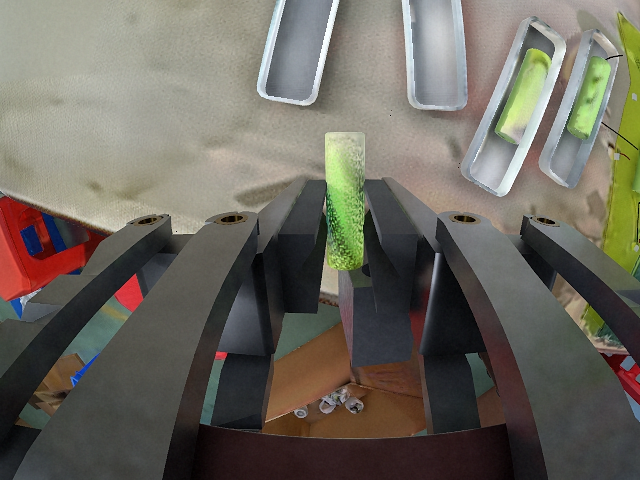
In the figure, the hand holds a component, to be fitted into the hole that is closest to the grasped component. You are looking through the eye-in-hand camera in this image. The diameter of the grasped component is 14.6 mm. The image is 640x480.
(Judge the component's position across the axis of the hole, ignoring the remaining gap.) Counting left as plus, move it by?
-15 mm
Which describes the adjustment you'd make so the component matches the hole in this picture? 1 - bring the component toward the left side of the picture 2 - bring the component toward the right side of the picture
2
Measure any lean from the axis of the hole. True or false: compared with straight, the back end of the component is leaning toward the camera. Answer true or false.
false
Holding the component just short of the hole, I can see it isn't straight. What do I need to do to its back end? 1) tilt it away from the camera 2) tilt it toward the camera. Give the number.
2
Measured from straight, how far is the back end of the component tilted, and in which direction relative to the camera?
3°, away from the camera
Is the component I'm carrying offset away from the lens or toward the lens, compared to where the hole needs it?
It's offset toward the lens.
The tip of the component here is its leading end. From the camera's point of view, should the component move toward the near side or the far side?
Toward the far side.
